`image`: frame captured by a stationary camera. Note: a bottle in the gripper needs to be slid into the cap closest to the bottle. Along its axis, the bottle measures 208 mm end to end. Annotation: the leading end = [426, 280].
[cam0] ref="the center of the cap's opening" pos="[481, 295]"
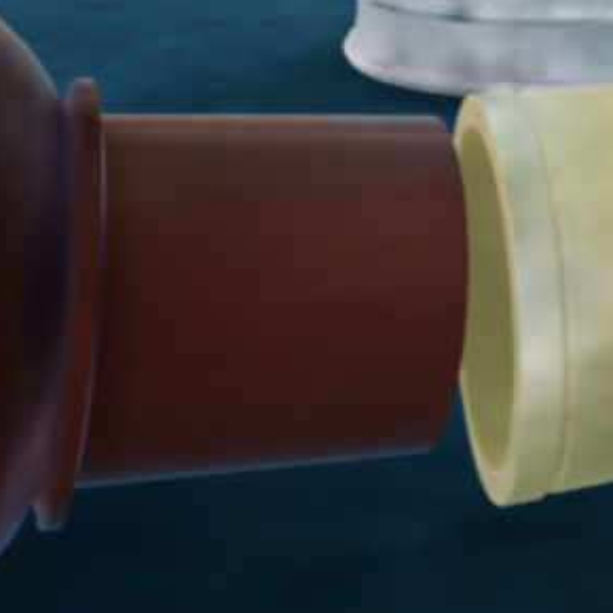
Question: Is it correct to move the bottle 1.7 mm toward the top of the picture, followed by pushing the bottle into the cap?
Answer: No. That move goes the wrong way. Swing the bottle's back end 4.6 degrees toward the bottom of the picture and 7.1 degrees further from the camera, pivoting on its leading end. Move the bottle 1.7 mm toward the bottom of the picture. Then slide it straight in.
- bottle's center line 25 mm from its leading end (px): [52, 301]
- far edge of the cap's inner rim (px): [455, 298]
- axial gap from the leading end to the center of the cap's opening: 4.0 mm
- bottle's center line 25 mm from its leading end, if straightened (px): [50, 332]
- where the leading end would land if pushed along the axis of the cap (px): [480, 272]
